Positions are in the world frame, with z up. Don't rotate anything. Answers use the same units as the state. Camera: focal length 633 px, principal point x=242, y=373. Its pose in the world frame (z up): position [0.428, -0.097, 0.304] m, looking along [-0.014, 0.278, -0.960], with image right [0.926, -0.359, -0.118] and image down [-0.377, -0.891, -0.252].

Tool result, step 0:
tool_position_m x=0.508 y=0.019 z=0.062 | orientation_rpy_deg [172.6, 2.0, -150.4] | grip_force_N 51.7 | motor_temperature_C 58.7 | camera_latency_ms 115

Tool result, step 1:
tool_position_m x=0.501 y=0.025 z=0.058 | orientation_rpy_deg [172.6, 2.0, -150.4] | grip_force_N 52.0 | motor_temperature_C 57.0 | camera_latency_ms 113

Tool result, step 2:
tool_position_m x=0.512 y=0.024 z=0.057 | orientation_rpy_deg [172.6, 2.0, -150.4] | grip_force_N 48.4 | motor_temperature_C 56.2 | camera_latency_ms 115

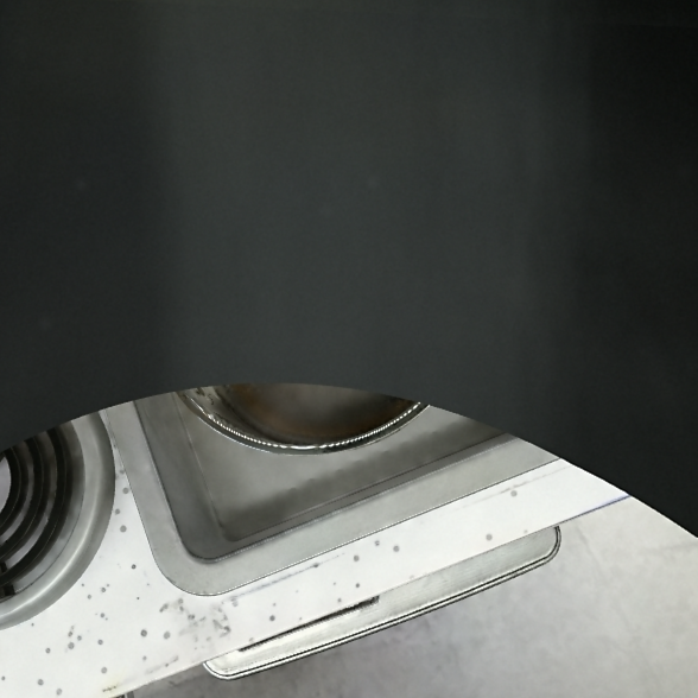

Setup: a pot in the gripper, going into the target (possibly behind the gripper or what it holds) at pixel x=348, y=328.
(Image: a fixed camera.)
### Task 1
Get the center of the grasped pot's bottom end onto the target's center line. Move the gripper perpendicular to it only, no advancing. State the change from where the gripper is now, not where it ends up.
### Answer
x=0.012 y=0.001 z=0.000
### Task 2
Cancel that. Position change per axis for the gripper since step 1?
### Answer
x=0.011 y=-0.001 z=-0.001
